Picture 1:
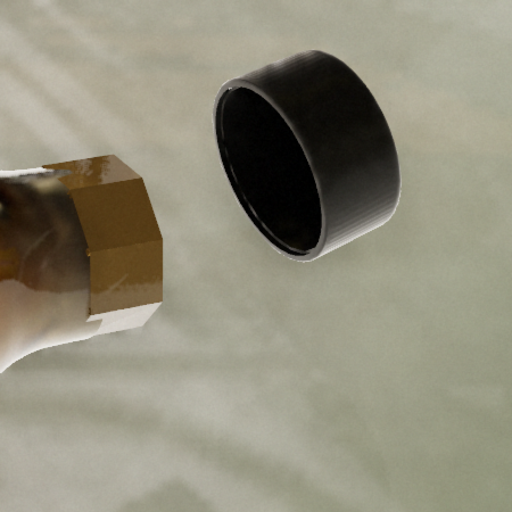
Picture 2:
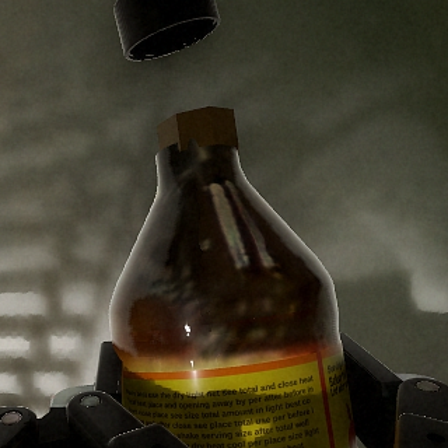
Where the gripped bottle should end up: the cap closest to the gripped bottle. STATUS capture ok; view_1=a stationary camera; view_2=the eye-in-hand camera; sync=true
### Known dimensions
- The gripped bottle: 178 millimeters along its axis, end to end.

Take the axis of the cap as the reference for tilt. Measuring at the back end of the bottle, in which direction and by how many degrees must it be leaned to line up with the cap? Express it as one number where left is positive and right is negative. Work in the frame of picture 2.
-6.0°
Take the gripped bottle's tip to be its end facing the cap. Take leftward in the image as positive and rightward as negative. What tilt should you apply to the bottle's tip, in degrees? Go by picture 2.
6.0°
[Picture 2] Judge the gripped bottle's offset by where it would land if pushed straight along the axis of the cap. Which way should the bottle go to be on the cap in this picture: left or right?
left
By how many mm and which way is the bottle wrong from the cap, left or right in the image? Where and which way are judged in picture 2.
0.7 mm right
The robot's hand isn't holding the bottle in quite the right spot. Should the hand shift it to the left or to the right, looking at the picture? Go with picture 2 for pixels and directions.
It should shift it to the left.
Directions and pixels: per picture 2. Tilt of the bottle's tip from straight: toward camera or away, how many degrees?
Away, 12.5°
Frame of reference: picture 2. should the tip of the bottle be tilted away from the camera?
no
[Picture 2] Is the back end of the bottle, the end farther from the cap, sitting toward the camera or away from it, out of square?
Toward the camera
